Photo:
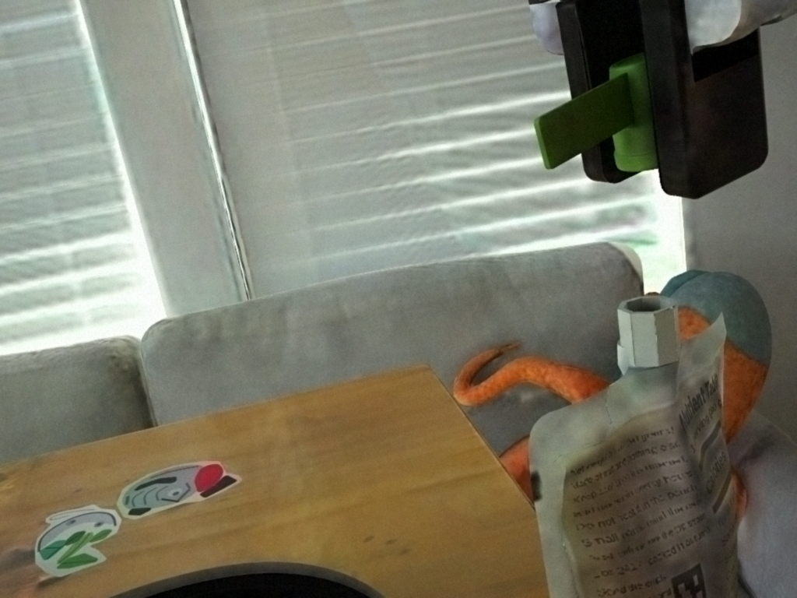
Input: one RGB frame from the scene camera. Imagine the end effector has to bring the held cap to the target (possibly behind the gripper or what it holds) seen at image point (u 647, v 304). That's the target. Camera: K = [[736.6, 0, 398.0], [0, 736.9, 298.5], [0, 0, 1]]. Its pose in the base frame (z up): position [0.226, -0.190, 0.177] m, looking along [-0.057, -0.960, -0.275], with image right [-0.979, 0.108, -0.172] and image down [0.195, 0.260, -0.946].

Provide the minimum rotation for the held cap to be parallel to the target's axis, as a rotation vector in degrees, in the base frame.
[2, -9, 0]
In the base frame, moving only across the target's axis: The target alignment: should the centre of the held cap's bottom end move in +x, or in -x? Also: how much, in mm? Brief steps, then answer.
Move right ≈ -5.5 mm, along [-0.92, 0.40, 0.00]
Move away from the camera ≈ 1.9 mm, along [-0.40, -0.92, 0.00]
x: -5.5 × -0.92 + 1.9 × -0.4 = 4.3 mm
Answer: +x, 4.3 mm
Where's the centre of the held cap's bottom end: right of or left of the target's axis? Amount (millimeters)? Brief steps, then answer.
Bottom at (663, 156), target at (647, 304)
Gap along the axis ≈ 31.5 mm
Pushed straight on, it lands at (674, 305)
Its miss has a component of 27.1 px right
Scale that way ≈ 4.97 px/mm
Offset = 27.1 / 4.97 = 5.5 mm
Answer: right, 5.5 mm
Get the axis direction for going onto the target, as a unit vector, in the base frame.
[0.00, 0.00, -1.00]
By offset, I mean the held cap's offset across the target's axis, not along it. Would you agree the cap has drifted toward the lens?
Yes
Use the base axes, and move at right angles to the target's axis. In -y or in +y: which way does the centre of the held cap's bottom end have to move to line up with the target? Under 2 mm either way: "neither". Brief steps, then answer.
Move right ≈ -5.5 mm, along [-0.92, 0.40, 0.00]
Move away from the camera ≈ 1.9 mm, along [-0.40, -0.92, 0.00]
y: -5.5 × 0.4 + 1.9 × -0.92 = -3.9 mm
Answer: -y
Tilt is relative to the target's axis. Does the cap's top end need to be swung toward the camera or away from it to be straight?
The top end needs to be swung away from the camera.
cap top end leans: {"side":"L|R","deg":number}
{"side":"L","deg":7}
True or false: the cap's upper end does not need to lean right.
false
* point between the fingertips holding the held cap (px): (672, 172)
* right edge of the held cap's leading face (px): (712, 144)
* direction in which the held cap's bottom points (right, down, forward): [0.32, 0.89, 0.32]
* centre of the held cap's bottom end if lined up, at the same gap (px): (634, 158)
